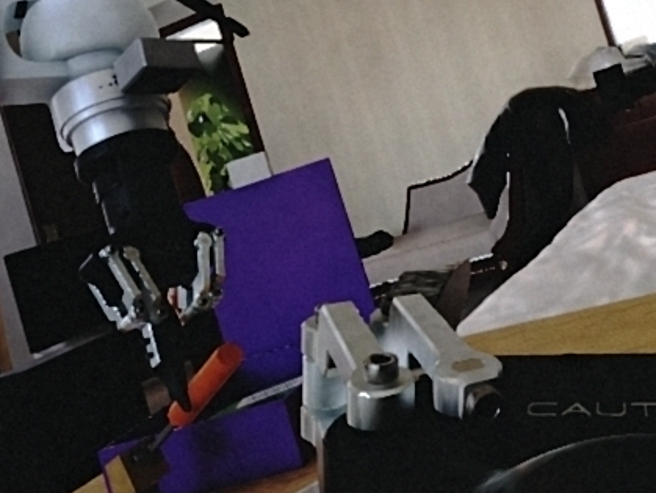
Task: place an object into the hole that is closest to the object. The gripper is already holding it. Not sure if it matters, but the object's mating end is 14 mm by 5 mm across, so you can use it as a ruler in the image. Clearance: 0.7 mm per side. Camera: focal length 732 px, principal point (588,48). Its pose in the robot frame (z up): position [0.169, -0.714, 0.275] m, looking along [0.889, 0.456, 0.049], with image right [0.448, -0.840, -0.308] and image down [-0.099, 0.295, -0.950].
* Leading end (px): (144,454)
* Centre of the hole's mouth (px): (140,453)
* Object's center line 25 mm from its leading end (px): (158,436)
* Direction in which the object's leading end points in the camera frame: [-0.63, 0.70, 0.34]
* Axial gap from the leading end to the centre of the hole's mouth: 5.4 mm
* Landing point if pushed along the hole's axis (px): (140,457)
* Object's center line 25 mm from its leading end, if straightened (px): (159,441)

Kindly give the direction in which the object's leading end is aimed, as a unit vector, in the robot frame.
[-0.04, 0.89, -0.46]

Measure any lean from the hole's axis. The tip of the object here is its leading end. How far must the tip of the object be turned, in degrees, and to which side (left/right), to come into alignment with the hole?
4.6 degrees, left

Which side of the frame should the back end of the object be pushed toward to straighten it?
Right

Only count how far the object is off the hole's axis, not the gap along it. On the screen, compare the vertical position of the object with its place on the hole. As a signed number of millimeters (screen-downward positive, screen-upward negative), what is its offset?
+2.3 mm

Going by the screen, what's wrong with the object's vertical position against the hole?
It's low

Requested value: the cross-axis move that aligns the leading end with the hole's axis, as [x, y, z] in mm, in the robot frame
[0.7, 0.9, 2.6]

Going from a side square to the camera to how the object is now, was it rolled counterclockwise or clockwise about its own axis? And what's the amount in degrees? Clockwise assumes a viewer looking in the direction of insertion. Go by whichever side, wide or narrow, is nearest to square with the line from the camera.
26.8° clockwise

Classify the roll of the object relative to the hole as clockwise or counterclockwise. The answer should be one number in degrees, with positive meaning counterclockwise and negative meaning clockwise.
-3.3

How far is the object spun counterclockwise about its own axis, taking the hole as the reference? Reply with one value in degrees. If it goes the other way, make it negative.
-3.3

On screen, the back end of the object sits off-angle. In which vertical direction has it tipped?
Up

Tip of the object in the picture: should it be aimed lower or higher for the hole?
higher

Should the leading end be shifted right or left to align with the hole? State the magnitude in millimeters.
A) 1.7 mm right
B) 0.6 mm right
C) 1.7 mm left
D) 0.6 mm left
C

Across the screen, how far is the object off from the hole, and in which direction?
1.7 mm to the right

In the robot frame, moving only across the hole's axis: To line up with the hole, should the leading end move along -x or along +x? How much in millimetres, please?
0.7 mm +x
